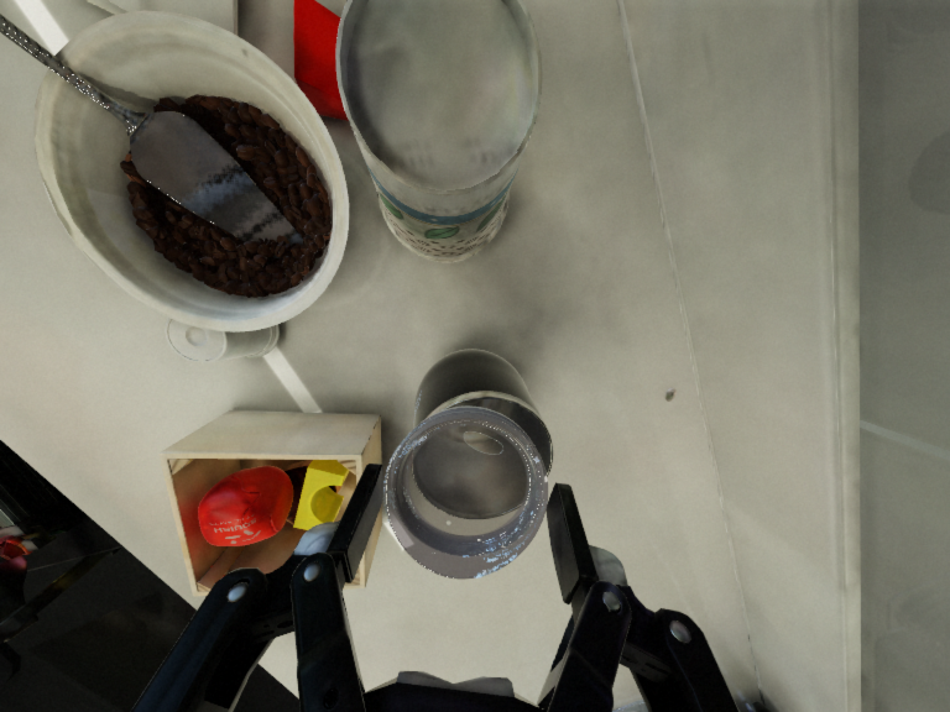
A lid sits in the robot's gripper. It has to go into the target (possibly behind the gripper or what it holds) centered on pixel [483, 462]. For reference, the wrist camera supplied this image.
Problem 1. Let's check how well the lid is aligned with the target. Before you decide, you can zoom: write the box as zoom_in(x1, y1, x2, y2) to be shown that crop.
zoom_in(320, 300, 620, 600)
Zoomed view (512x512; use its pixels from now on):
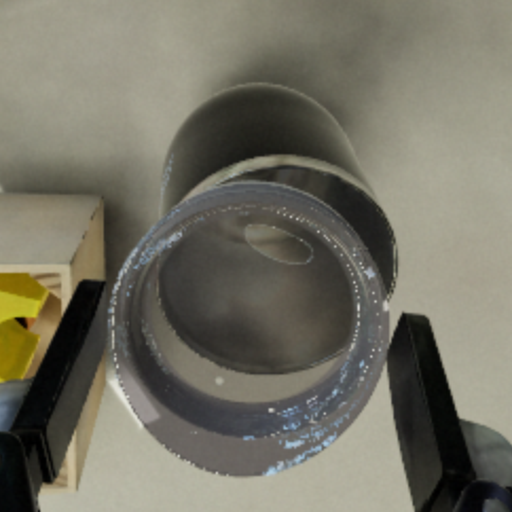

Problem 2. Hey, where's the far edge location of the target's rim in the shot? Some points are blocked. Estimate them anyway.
(292, 370)

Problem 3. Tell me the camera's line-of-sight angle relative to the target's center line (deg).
38 deg

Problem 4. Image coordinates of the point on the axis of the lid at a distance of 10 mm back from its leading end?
(250, 316)

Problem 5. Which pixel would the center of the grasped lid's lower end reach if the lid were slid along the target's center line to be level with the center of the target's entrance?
(249, 279)

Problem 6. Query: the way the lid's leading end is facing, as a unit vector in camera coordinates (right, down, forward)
[0.00, -0.13, 0.99]

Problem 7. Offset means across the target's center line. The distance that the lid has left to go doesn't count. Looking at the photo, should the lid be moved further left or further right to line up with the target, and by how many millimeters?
Further right, 9.6 mm

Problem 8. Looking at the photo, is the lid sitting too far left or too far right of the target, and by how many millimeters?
Too far left, 9.6 mm

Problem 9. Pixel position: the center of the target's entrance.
(279, 277)

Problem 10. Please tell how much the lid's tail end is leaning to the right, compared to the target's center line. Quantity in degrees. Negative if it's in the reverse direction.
-4

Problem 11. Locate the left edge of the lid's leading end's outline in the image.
(130, 313)

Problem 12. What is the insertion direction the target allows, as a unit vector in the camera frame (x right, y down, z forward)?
[-0.10, -0.27, 0.96]

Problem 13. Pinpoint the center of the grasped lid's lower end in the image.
(251, 297)

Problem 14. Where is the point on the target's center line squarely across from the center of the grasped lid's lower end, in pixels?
(283, 295)

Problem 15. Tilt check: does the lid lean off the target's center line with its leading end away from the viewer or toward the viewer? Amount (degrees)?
Away, 9 deg
